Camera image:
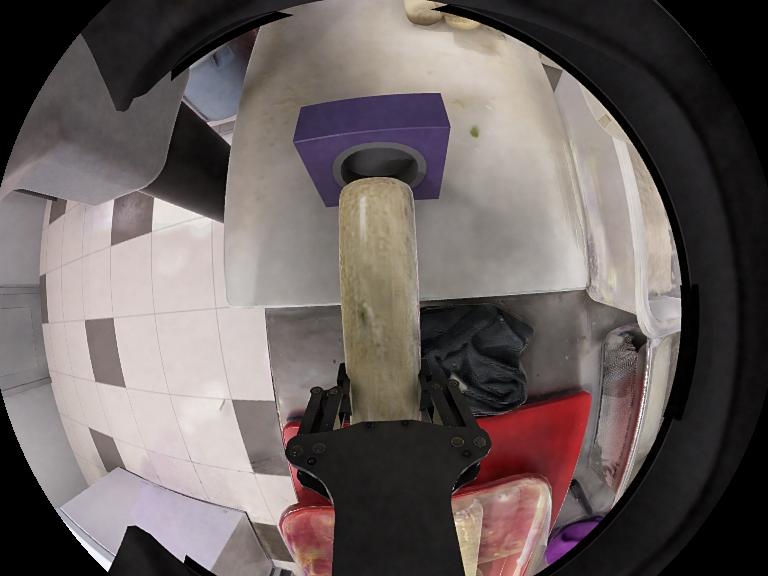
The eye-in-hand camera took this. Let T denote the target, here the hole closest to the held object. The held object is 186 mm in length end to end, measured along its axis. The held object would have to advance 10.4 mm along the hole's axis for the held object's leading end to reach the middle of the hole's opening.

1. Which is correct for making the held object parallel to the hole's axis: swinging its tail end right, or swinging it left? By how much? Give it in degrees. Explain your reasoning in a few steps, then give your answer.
Leading end at (376, 185)
50 mm back along its center line: (379, 264)
If it were straight, that would be at (378, 259)
The difference has a component of 0.3 px right
At about 1.75 px/mm, that's 0.3 / 1.75 = 0.2 mm
Its tail end leans asin(0.2 / 50) = 0° that way
So: 0°

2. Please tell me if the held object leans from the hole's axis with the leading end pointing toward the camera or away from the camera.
toward

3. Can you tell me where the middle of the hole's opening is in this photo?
(379, 171)

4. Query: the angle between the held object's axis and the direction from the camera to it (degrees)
68°

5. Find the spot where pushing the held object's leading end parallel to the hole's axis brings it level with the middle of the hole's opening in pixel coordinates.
(375, 172)

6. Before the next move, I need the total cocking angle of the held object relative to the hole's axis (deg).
15°
